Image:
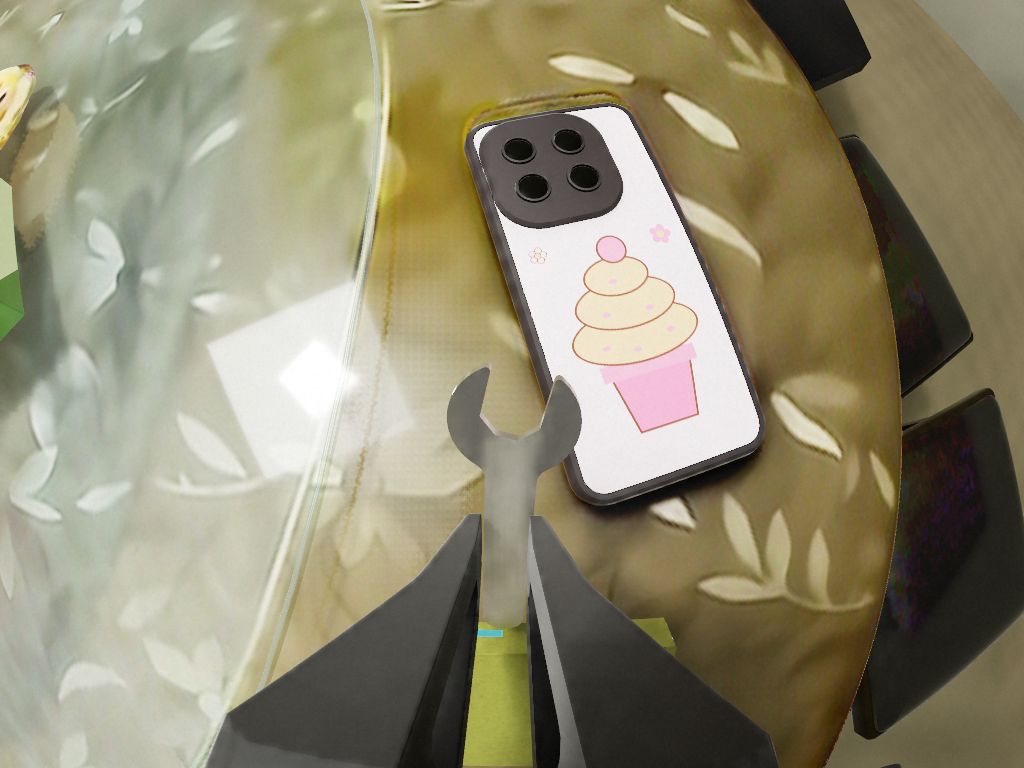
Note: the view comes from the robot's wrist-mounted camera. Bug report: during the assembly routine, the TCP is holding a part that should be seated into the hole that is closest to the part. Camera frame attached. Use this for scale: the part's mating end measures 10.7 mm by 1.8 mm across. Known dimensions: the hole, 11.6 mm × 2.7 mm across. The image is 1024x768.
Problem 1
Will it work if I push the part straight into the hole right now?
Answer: Not yet. Swing the part's tail end 16° away from the viewer, pivoting on its leading end. Roll it 4° anticlockwise, as seen from its tail end. Move the part 6 mm to the left and 3 mm away from the viewer. Then push it straight in.
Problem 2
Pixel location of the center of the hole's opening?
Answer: [480, 633]
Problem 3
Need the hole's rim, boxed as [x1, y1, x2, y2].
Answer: [459, 629, 500, 636]
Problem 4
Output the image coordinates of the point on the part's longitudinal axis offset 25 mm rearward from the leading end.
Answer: [505, 567]
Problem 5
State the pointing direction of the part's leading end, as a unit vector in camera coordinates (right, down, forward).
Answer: [-0.04, 0.87, 0.48]
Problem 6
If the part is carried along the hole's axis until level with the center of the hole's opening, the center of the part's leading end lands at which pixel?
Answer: [502, 640]
